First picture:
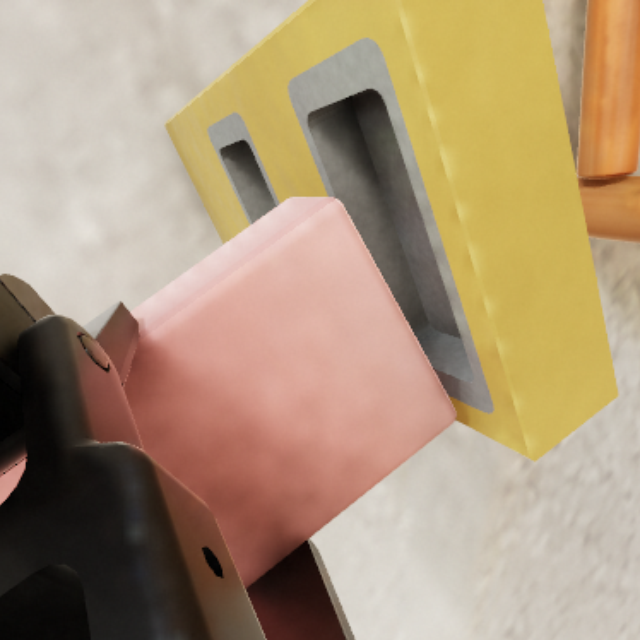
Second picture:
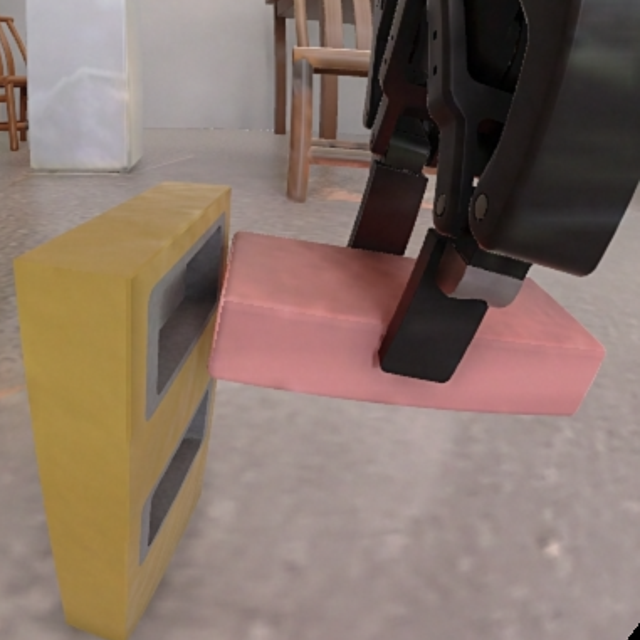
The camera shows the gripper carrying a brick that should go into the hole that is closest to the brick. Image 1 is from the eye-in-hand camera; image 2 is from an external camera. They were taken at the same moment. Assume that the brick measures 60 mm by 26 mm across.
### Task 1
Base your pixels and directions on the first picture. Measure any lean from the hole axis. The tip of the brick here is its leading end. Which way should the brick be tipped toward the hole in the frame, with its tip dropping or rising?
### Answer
dropping
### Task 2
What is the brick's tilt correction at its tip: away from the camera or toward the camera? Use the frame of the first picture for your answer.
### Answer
The tip needs 7.7° away from the camera.
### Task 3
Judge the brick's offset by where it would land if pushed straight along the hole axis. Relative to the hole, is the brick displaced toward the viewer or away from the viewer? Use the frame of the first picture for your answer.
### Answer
Away from the viewer
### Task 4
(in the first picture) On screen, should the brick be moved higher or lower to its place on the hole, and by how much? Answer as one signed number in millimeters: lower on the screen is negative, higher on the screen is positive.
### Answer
+10 mm
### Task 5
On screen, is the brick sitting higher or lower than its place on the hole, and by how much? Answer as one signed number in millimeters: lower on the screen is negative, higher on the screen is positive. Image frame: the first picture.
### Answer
-10 mm
